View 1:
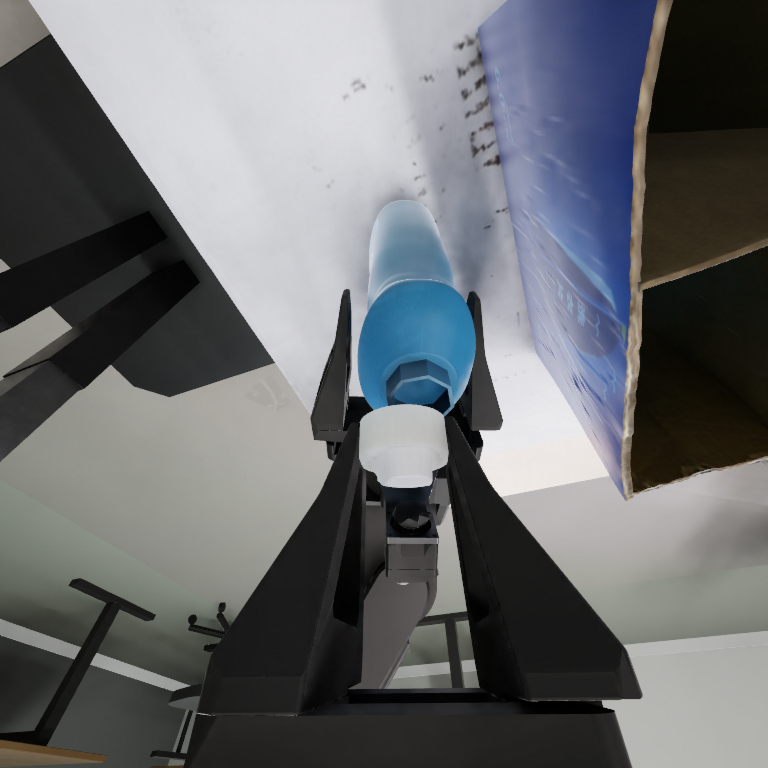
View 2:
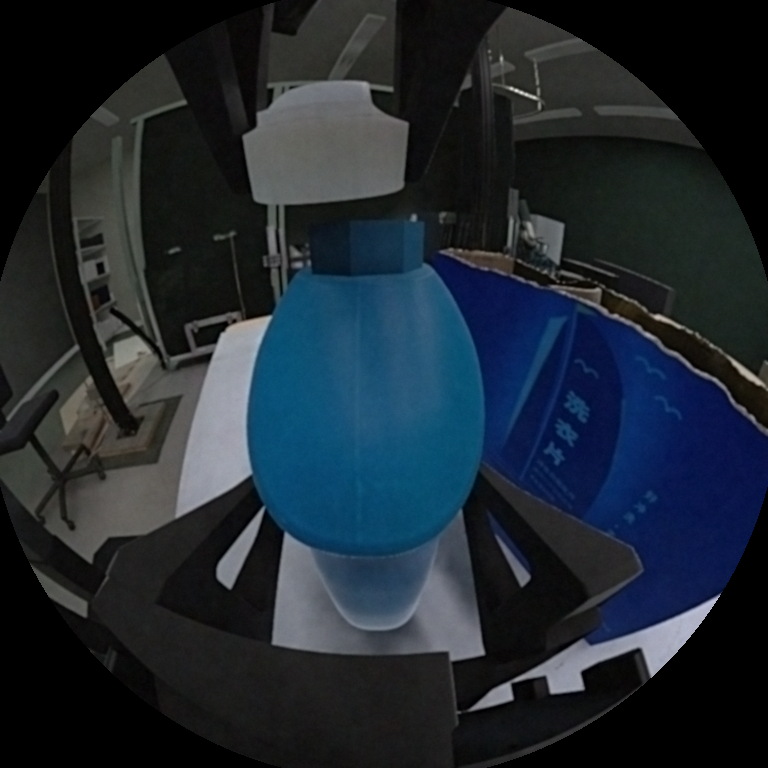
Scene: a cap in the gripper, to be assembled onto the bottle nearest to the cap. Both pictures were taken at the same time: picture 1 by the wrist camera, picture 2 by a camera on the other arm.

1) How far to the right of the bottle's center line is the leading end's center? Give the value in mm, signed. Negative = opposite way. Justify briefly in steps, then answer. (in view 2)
Leading end at (328, 184), bottle at (363, 221)
Gap along the axis ≈ 8.8 mm
Pushed straight on, it lands at (329, 222)
Its miss has a component of 33.9 px left
Scale that way ≈ 4.56 px/mm
Offset = 33.9 / 4.56 = 7.4 mm
So: -7.4
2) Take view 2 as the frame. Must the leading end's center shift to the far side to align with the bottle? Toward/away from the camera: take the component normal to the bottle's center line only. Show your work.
View 2: leading end at (328, 184), bottle at (363, 221)
View 1: leading end at (402, 424), bottle at (420, 402)
Let g be the gap along the axis, d the offset away from view 2's camera, and s the offset to the right in view 2
s ≈ -7.4 mm
In view 2 it looks 8.9 mm out along the axis: 1.0 g - 0.01 d = 8.9
In view 1 it looks 7.3 mm out along the axis: 0.66 g - 0.75 d + 0.05 s = 7.3
Solving: g = 8.9 mm, d = -2.4 mm
So: yes
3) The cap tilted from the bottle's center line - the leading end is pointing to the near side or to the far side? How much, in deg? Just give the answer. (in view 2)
20° to the far side
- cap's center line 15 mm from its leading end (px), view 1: (404, 464)
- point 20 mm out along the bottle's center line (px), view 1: (425, 441)
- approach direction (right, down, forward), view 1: [0.00, -0.62, 0.79]
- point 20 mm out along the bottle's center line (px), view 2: (362, 139)
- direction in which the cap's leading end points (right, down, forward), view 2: [-0.04, 0.59, 0.81]
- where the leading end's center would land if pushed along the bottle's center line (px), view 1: (401, 408)
